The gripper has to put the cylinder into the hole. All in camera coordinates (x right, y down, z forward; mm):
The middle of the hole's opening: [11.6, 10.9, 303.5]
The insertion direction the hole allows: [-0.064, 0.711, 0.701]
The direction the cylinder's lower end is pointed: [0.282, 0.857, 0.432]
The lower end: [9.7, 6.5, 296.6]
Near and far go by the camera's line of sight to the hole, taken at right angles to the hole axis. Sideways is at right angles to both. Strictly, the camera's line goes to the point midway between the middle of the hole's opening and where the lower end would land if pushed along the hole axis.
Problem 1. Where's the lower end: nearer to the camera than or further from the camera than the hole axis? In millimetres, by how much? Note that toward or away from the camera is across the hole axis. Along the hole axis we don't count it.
Nearer, 2.1 mm
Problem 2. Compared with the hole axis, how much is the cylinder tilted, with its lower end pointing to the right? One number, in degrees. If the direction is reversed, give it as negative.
22
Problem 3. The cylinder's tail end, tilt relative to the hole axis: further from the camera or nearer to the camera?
Further
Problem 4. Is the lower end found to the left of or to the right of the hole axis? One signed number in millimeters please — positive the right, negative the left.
-2.2
